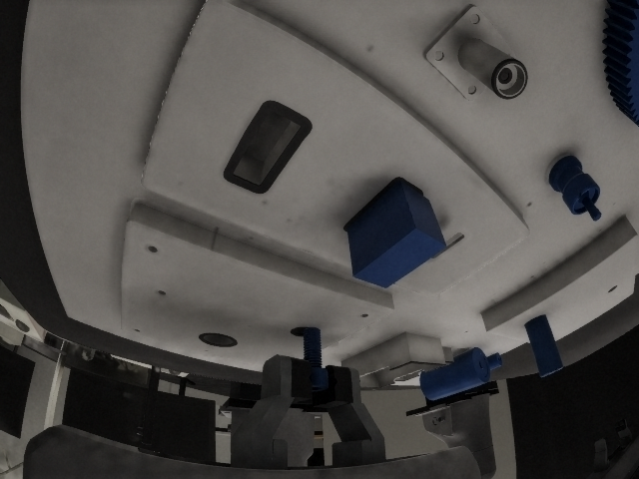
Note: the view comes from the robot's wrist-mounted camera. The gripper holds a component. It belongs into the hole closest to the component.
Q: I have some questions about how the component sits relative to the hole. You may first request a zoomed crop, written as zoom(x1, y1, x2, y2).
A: zoom(270, 300, 370, 400)
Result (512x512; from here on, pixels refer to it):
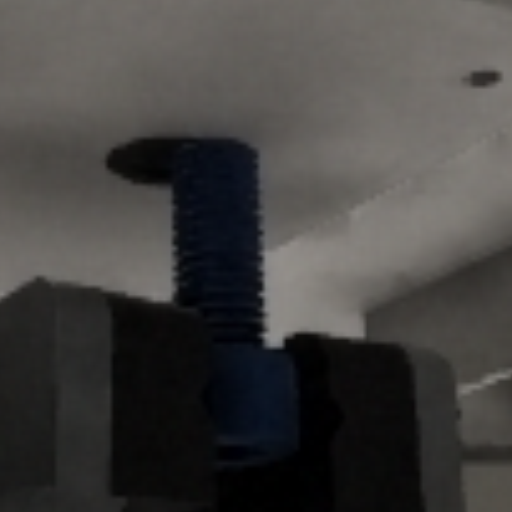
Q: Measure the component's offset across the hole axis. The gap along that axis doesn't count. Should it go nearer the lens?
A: No
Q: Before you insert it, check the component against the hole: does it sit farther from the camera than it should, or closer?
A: Closer
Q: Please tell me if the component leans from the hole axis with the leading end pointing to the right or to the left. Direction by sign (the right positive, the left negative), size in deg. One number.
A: 0.1
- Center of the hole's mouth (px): [172, 163]
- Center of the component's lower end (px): [214, 152]
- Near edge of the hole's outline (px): [171, 145]
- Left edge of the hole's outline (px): [126, 163]
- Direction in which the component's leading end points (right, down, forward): [-0.04, -0.75, 0.66]
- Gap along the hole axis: 1 mm
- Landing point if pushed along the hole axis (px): [214, 145]
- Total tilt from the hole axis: 1.4°
